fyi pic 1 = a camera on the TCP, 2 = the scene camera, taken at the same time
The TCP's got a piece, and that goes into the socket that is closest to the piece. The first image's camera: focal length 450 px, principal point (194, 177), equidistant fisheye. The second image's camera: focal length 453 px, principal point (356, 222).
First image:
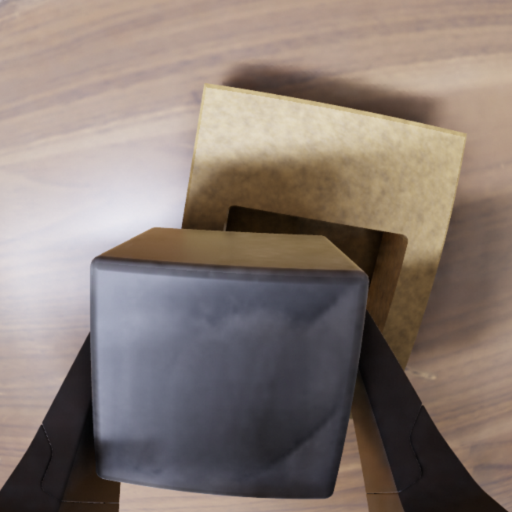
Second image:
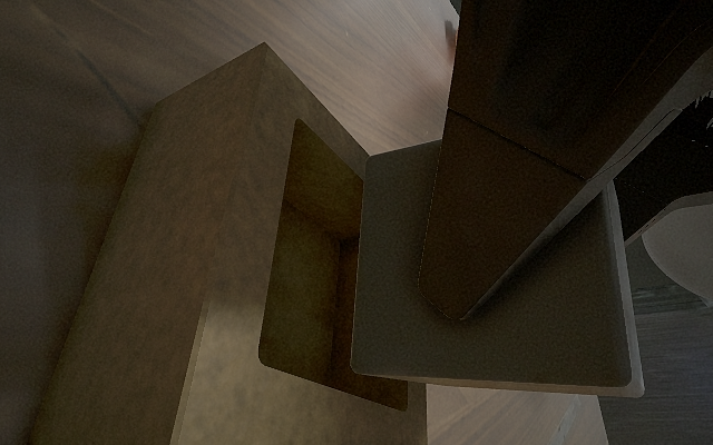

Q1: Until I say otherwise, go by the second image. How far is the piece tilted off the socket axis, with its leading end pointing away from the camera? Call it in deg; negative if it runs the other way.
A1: +2

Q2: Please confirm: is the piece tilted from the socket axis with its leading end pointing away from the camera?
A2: yes

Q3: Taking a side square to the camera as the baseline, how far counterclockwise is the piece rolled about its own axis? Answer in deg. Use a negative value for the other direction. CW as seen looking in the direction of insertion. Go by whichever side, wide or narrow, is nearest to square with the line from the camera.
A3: -15

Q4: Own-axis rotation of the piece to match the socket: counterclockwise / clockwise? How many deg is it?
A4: clockwise, 8°

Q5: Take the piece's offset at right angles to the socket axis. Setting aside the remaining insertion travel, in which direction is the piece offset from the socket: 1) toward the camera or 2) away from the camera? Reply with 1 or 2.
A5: 2

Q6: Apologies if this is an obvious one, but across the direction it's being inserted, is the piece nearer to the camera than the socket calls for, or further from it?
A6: further

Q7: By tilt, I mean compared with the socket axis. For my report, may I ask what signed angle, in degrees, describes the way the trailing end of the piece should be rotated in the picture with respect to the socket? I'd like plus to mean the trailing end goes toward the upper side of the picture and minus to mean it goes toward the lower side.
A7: +6°

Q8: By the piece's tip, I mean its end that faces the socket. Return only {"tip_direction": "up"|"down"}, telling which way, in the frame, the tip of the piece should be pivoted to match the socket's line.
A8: {"tip_direction": "down"}
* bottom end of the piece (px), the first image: (233, 316)
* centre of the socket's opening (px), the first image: (301, 308)
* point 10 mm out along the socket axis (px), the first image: (304, 321)
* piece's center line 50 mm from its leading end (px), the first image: (220, 390)
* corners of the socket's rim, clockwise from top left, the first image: (227, 204), (409, 235), (361, 393), (197, 369)
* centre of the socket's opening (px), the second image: (355, 271)
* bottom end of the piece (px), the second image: (406, 280)
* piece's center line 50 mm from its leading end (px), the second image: (605, 266)
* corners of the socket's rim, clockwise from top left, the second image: (296, 114), (407, 224), (407, 413), (255, 362)
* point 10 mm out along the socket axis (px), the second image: (390, 264)
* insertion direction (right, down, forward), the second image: [-0.84, 0.23, 0.48]
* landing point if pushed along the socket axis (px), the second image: (394, 282)
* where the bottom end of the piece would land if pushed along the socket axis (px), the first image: (234, 312)
